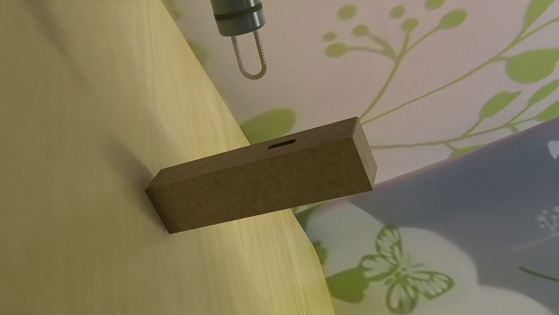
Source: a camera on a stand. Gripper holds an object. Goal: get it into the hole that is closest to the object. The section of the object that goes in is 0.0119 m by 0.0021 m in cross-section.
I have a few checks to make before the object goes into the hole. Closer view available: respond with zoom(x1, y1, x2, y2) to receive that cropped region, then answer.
zoom(140, 0, 350, 210)
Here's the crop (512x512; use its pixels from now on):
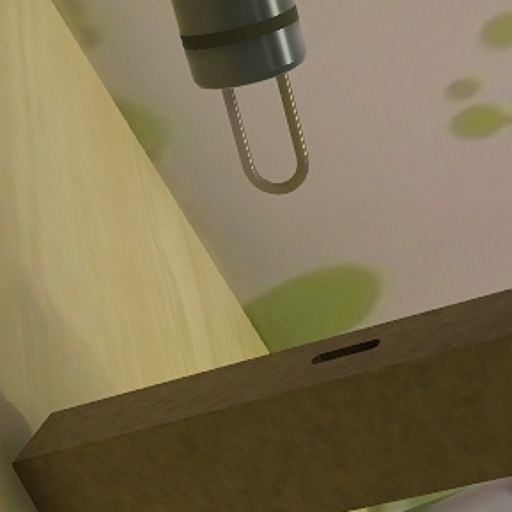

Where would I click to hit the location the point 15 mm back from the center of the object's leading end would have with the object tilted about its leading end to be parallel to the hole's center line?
(247, 112)

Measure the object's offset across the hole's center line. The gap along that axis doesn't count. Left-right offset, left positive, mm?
-1.3 mm

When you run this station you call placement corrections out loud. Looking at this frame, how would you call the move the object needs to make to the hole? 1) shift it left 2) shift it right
1

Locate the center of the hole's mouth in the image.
(345, 351)

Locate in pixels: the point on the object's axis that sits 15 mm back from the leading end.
(260, 107)

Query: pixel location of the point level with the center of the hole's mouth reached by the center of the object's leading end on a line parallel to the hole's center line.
(350, 346)

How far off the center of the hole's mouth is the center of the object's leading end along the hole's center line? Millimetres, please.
29.9 mm

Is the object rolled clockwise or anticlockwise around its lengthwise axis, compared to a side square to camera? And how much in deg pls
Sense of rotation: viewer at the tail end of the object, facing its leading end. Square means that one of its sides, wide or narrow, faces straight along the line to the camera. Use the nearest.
21° clockwise

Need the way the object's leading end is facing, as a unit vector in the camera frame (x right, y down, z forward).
[0.23, 0.89, 0.39]

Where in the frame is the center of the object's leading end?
(283, 194)

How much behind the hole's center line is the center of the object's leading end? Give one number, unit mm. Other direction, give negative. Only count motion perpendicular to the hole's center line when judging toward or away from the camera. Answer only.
1.2

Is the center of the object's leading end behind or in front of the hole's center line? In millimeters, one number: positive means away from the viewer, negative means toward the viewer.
1.2
